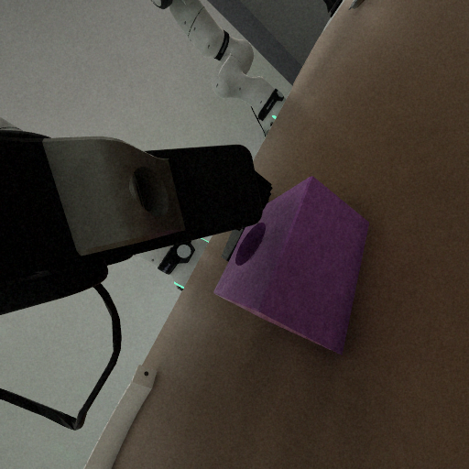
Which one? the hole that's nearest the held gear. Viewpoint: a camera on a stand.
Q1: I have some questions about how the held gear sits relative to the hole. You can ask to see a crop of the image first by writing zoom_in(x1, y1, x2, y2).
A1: zoom_in(190, 80, 410, 300)
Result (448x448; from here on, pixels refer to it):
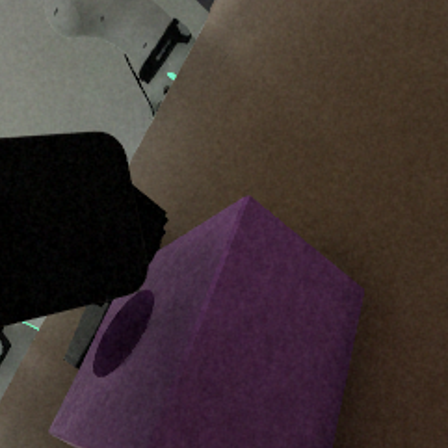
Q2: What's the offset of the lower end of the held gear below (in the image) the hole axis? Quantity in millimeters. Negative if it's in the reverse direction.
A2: -12.6
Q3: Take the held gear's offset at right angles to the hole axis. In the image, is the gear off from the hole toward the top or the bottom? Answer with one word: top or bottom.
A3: top
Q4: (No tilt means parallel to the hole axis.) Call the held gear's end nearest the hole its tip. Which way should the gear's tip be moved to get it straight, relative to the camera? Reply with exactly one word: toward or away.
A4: toward
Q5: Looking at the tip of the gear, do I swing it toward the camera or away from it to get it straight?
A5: Toward
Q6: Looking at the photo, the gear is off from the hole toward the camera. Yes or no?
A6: Yes
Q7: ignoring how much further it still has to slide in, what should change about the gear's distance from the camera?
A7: make it farther
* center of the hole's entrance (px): (121, 332)
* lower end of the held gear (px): (131, 260)
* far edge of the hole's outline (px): (111, 321)
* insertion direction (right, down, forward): [0.82, 0.52, 0.24]
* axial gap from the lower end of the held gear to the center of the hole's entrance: 10.2 mm
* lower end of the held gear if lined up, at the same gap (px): (83, 307)
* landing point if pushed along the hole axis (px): (175, 291)
